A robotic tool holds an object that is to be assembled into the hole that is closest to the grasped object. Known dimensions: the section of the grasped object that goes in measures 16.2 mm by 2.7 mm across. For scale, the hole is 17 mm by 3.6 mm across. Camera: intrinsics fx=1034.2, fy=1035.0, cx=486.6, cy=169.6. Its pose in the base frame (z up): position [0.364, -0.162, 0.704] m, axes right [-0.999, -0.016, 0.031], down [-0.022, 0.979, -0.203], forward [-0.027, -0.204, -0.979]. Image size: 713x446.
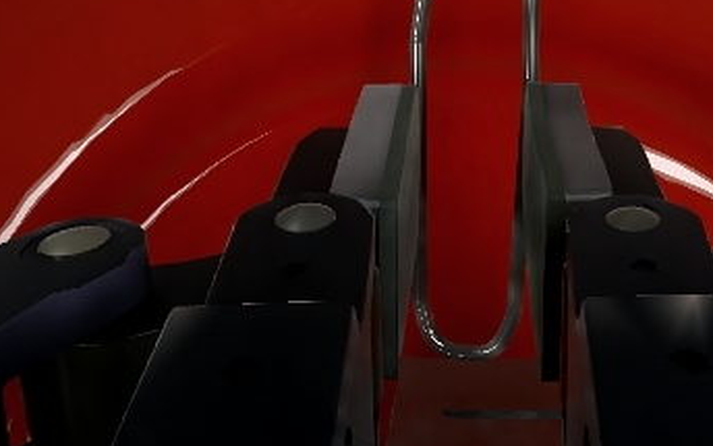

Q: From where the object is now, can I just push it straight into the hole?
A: No. Swing the object's tail end 10° away from the camera, pivoting on its leading end. Twist it 16° counterclockwise, as seen from its tail end. Move the object 5.9 mm right and 7.6 mm toward the camera. Then guide it straight in.
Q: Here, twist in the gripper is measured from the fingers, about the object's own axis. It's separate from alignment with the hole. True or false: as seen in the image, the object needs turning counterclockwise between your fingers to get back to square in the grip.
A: True
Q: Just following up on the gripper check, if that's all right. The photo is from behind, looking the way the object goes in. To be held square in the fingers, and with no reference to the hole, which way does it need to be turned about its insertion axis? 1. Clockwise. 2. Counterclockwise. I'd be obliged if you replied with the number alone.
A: 2
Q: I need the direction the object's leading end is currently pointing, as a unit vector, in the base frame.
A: [0.00, 0.89, -0.45]
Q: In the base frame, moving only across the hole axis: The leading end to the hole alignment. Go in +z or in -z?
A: +z
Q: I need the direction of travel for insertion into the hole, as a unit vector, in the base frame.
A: [0.00, 0.96, -0.29]
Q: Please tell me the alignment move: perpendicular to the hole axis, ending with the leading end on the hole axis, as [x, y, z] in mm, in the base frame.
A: [-5.7, 2.3, 7.4]
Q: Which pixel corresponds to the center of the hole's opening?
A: [505, 414]
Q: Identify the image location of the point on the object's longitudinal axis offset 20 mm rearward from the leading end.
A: [467, 223]
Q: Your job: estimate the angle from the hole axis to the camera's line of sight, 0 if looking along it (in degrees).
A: 72
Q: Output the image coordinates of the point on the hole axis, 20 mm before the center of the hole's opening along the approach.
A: [509, 266]
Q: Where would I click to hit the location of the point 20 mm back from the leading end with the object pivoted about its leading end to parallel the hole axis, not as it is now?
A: [467, 218]
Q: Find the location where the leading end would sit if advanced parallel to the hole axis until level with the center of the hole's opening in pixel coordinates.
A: [463, 396]
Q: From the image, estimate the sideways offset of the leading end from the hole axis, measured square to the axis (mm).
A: 9.6
